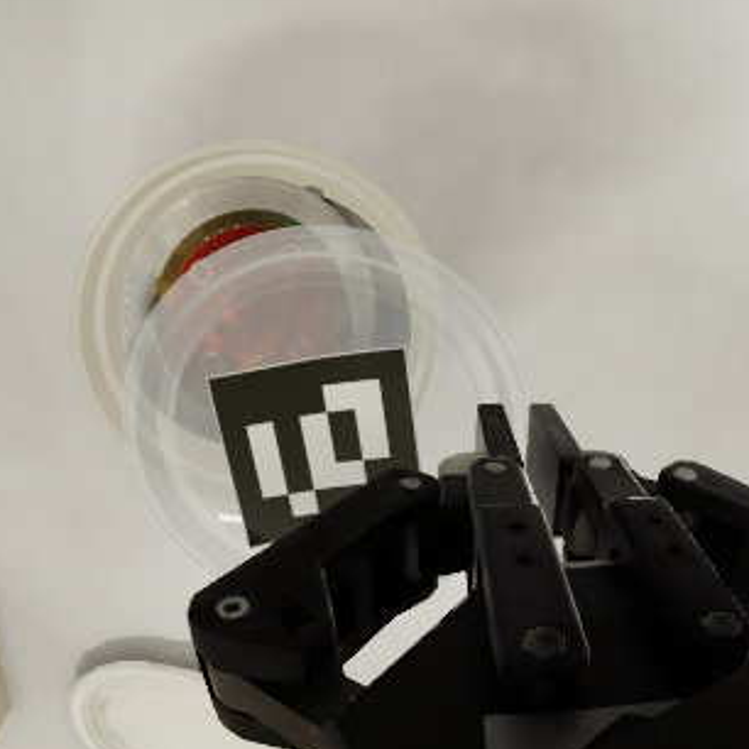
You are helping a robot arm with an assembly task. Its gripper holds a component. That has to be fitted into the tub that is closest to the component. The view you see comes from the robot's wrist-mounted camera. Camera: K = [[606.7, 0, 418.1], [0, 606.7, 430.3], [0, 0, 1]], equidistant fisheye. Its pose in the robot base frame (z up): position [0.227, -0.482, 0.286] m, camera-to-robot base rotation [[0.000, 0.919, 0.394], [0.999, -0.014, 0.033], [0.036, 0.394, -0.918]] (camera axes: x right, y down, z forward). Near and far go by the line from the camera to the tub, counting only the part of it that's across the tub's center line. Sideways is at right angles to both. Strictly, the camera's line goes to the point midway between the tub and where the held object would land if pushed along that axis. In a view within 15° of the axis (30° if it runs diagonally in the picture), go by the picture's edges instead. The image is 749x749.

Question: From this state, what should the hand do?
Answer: Shift the component 33 mm left and 13 mm closer to the camera. Then slide it straight in.

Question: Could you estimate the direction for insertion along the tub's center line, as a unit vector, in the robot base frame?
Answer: [0.00, 0.00, -1.00]

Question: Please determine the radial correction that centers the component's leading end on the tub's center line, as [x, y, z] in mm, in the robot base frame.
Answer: [-27.9, -21.5, 0.0]

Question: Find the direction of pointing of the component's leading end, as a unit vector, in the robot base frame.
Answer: [0.01, 0.00, -1.00]
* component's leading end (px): [323, 434]
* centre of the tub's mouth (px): [245, 341]
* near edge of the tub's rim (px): [335, 169]
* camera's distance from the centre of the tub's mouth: 17.6 cm
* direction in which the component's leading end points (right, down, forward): [-0.04, -0.38, 0.92]
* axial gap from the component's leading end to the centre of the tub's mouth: 4 mm
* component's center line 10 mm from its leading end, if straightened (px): [319, 449]
